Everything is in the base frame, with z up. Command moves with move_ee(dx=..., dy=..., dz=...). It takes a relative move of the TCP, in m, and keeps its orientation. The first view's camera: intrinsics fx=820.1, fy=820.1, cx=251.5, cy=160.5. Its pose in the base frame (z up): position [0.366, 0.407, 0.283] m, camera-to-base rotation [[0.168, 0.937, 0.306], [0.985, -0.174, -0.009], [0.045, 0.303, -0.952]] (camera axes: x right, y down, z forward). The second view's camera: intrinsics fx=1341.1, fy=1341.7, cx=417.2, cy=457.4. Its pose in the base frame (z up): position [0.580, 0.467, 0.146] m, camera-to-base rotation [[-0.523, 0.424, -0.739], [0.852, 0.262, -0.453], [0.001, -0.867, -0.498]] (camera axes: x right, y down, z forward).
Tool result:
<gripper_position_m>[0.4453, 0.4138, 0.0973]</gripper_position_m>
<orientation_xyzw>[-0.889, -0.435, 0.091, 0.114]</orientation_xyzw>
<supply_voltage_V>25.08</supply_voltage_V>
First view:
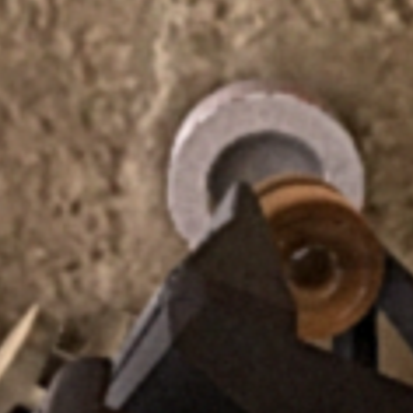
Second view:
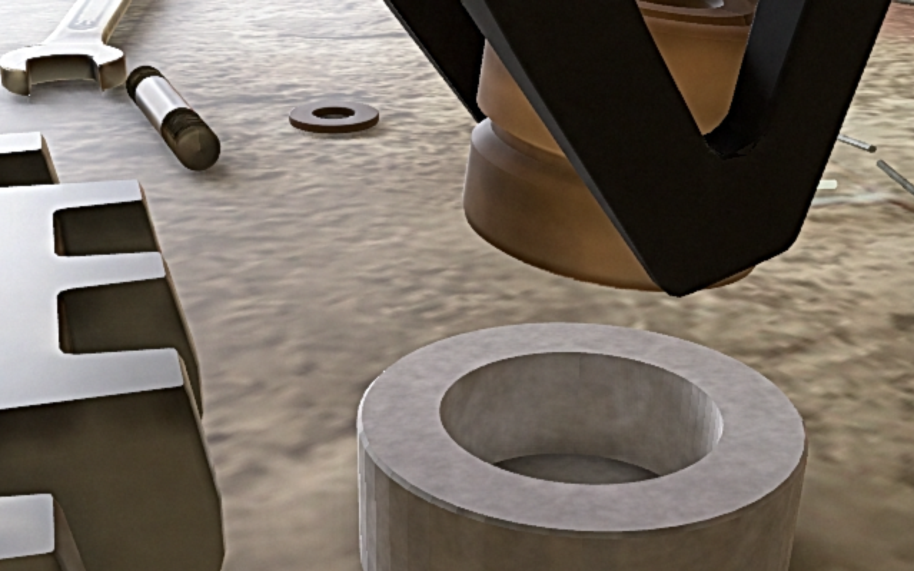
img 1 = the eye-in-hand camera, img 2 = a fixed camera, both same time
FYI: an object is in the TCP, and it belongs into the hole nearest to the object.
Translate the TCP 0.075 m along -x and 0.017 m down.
move_ee(dx=-0.0750, dy=0.0000, dz=-0.0170)
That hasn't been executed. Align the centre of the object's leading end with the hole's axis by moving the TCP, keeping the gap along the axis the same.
move_ee(dx=-0.0038, dy=-0.0037, dz=0.0000)
